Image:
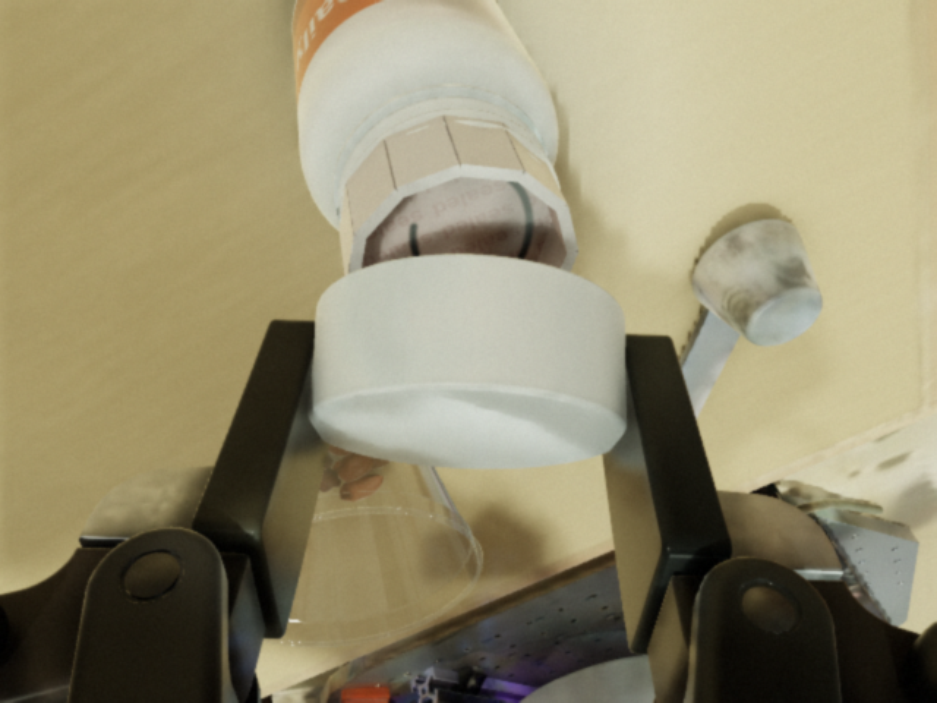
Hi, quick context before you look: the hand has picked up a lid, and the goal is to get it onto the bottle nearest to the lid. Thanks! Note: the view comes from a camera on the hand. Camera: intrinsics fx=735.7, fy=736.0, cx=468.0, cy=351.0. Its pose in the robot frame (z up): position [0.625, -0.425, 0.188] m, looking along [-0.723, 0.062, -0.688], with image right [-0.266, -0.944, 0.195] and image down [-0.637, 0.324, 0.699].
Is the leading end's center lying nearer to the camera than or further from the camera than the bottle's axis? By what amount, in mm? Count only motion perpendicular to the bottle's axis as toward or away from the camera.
nearer, 2.2 mm

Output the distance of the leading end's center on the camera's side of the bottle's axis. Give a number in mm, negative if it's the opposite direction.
2.2

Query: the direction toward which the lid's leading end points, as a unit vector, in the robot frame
[0.33, -0.32, -0.89]

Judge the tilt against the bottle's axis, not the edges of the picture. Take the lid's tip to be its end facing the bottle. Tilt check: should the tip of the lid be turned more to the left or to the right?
left

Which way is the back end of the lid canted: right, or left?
It's canted left.

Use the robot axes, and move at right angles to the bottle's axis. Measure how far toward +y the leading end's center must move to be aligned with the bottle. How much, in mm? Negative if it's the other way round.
-1.5

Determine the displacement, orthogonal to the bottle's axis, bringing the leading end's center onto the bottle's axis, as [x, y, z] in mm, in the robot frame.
[-2.3, -1.5, 0.0]

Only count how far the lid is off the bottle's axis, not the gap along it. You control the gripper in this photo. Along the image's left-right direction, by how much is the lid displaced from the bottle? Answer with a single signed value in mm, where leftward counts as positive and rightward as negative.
+1.6 mm

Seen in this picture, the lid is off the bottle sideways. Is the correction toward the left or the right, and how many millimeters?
Toward the right, 1.6 mm

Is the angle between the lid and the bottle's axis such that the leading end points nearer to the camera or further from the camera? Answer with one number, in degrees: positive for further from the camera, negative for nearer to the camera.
-21

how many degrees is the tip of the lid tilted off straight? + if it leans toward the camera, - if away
+21°
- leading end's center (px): [470, 325]
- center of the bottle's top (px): [464, 268]
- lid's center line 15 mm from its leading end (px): [466, 424]
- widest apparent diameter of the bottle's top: 236 px
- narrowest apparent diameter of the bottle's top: 180 px
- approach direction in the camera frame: [-0.19, -0.70, 0.69]
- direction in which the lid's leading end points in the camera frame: [0.04, -0.94, 0.35]
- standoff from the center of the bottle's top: 15.0 mm
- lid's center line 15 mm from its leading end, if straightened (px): [492, 401]
